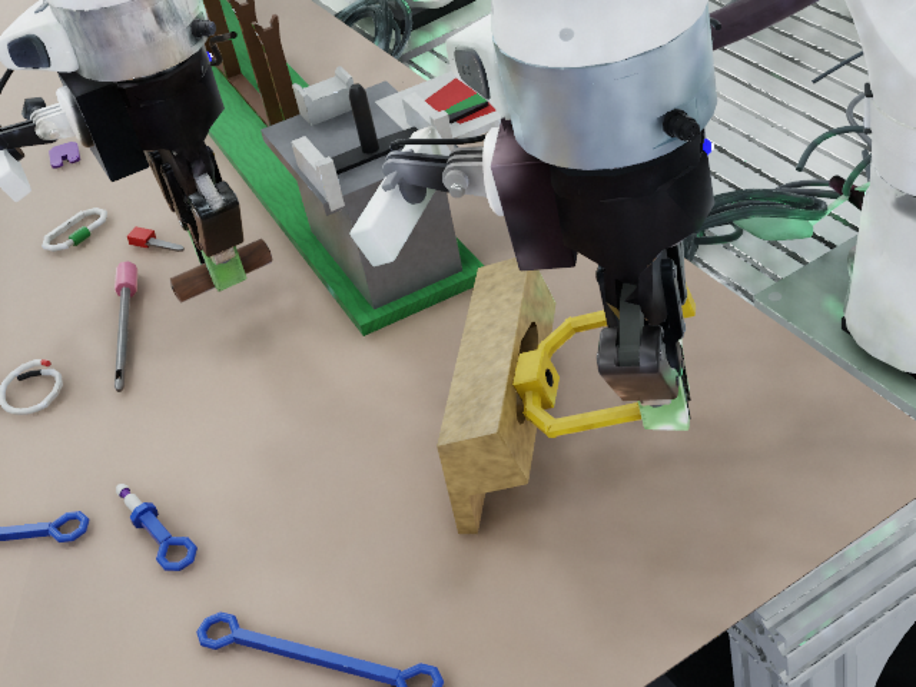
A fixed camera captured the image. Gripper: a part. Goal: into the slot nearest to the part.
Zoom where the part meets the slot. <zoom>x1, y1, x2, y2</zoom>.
<zoom>460, 250, 740, 530</zoom>
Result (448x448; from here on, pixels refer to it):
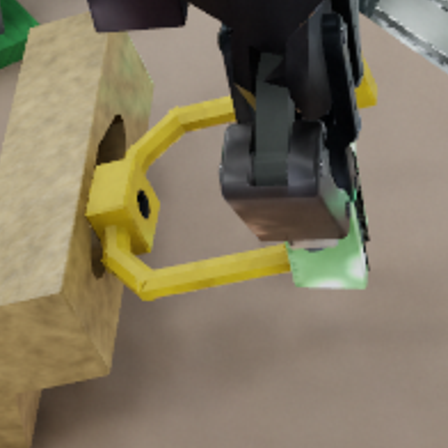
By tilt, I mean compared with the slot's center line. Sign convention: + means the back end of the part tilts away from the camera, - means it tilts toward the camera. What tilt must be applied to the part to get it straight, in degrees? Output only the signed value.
+2
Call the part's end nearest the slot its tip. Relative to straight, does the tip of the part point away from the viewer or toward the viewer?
away
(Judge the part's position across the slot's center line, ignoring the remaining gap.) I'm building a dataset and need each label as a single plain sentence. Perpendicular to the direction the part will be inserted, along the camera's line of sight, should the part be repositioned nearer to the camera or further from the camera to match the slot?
It should be repositioned further from the camera.
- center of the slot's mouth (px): (108, 193)
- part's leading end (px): (102, 213)
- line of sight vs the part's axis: 68°
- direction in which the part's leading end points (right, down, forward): [-0.88, 0.21, 0.42]
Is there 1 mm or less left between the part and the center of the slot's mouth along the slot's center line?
yes
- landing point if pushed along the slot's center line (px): (100, 214)
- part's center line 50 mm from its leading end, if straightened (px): (234, 181)
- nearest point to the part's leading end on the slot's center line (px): (111, 193)
